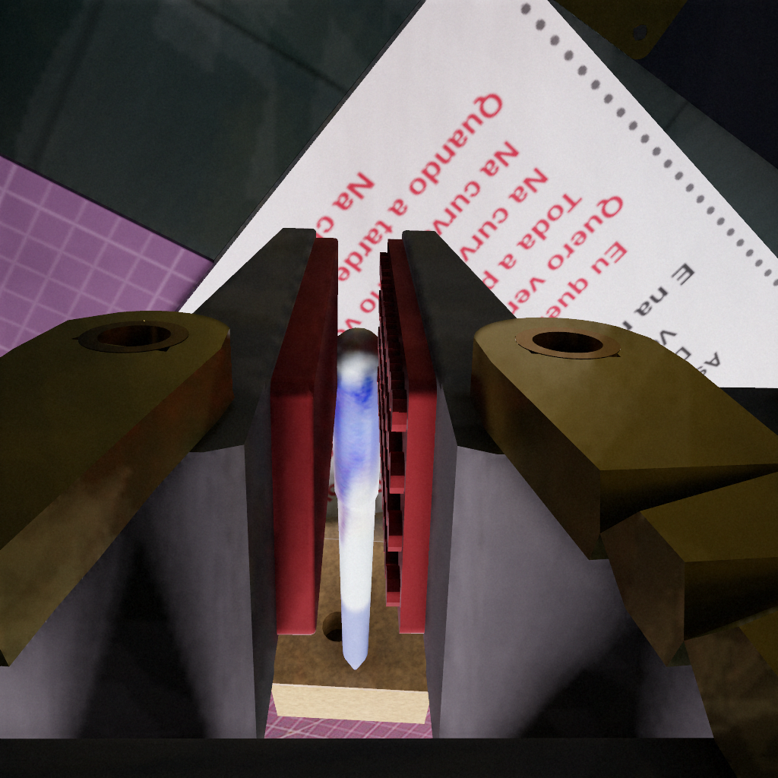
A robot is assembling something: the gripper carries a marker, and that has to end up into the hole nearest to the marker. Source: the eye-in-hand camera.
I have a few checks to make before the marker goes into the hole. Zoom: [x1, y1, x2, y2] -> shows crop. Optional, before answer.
[280, 560, 460, 740]
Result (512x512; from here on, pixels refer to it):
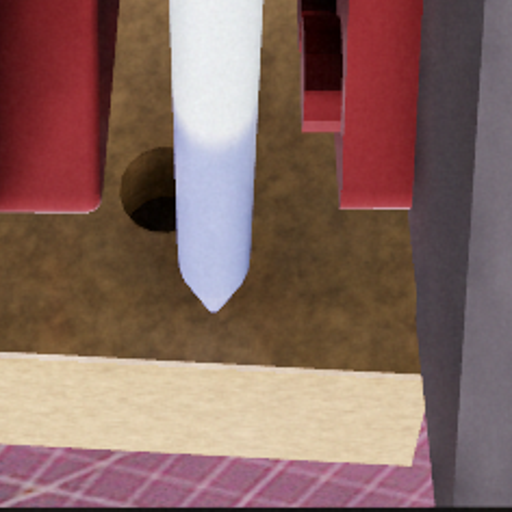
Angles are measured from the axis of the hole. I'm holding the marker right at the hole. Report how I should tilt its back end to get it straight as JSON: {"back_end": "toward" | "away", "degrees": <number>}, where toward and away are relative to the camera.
{"back_end": "away", "degrees": 3}
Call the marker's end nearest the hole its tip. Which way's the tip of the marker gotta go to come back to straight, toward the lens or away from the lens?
Toward
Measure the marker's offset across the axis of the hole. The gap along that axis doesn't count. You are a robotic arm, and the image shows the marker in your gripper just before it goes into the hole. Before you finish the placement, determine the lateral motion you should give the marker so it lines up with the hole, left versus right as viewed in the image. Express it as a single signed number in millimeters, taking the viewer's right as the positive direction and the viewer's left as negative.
-5 mm
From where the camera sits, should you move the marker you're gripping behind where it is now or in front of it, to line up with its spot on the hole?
Behind
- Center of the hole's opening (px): (164, 189)
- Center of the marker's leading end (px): (214, 303)
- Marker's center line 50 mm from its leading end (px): (215, 130)
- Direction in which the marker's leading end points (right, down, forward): [-0.04, 0.58, 0.81]
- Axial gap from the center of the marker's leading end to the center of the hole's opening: 3 mm
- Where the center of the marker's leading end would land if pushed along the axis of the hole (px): (213, 312)
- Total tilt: 3 degrees
